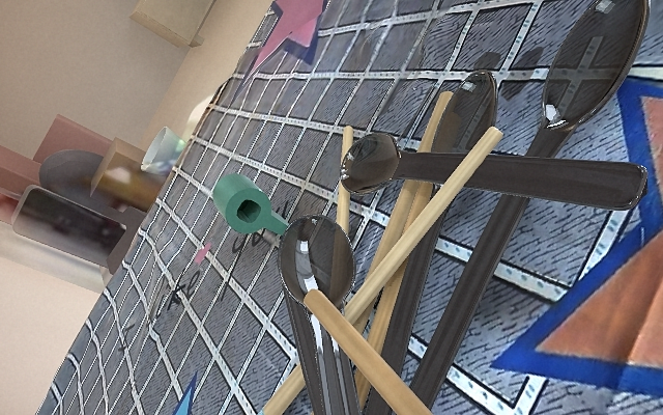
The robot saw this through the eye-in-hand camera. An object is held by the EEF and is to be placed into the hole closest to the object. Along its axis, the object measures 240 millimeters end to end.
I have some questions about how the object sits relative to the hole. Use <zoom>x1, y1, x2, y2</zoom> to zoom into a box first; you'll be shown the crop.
<zoom>200, 160, 380, 340</zoom>
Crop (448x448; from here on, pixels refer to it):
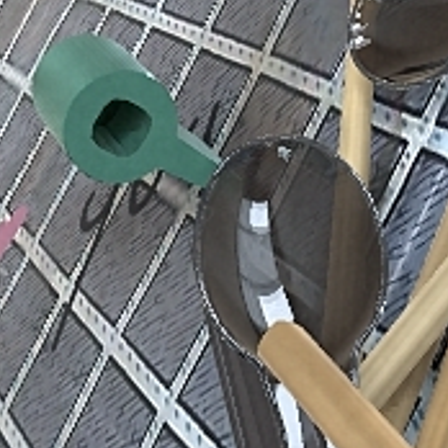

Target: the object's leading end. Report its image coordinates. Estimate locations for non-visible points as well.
[279, 340]

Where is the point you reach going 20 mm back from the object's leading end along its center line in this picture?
[334, 404]

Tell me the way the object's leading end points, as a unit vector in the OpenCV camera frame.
[-0.43, -0.33, 0.84]

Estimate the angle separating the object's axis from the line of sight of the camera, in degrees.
37

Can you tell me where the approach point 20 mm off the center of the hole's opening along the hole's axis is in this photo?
[144, 154]

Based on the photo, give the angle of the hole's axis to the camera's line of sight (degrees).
22

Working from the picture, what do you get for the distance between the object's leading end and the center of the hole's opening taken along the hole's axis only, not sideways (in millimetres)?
120.6

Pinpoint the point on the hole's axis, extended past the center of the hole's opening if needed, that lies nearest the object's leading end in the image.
[312, 345]

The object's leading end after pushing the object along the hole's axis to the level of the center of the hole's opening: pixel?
[97, 122]

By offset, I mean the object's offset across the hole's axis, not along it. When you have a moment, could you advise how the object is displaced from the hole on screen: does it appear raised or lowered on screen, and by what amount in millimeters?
Raised, 1.9 mm

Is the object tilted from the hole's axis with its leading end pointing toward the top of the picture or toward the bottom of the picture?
up

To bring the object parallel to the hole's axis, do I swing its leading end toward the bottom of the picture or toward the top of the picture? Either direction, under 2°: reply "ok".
down

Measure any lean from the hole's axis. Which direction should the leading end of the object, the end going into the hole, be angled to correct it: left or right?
right

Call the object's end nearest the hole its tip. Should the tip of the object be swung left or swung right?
It should be swung right.

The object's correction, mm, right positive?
5.5 mm
